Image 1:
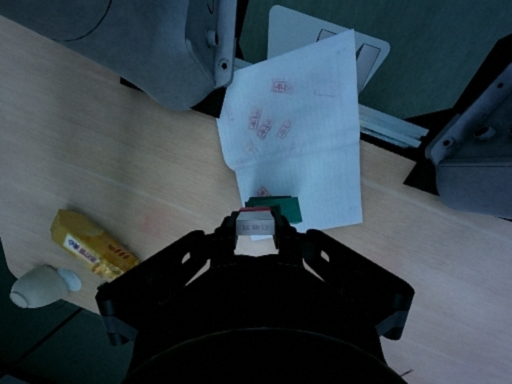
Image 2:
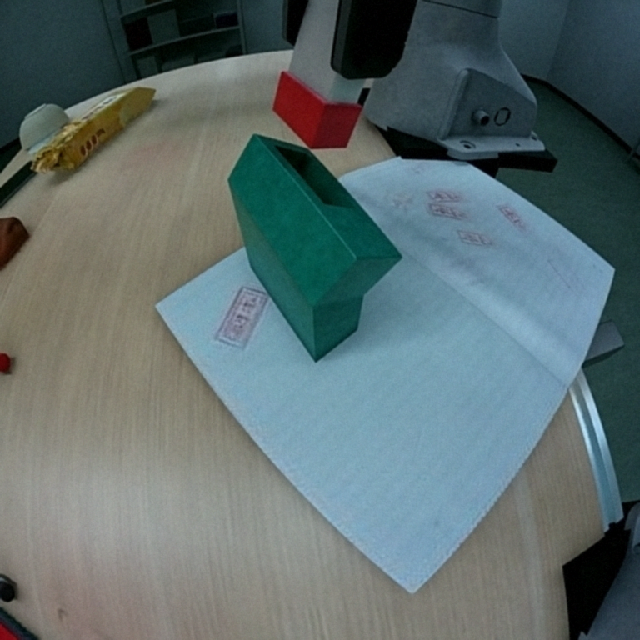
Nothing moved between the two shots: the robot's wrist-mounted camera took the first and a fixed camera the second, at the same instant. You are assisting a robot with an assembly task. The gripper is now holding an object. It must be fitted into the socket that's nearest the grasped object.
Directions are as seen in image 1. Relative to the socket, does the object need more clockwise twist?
No.

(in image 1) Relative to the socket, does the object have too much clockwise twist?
Yes.

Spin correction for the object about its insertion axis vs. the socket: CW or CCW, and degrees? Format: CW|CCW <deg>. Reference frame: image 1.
CCW 5

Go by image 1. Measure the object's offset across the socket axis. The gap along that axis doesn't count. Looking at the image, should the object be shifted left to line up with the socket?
No

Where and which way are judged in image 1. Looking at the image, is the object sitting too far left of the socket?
Yes

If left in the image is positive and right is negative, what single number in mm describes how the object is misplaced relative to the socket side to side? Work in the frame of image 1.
+16 mm

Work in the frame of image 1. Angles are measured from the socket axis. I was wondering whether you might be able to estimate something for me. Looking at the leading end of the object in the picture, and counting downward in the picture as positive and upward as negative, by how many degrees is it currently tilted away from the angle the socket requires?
-21°

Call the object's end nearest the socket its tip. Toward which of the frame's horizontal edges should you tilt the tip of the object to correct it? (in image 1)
Toward the bottom edge

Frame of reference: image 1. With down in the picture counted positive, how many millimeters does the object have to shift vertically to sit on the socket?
-6 mm

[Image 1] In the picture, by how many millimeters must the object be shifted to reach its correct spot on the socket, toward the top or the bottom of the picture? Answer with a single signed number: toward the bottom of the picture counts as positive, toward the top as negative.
-6 mm

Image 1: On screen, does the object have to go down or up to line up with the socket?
Up
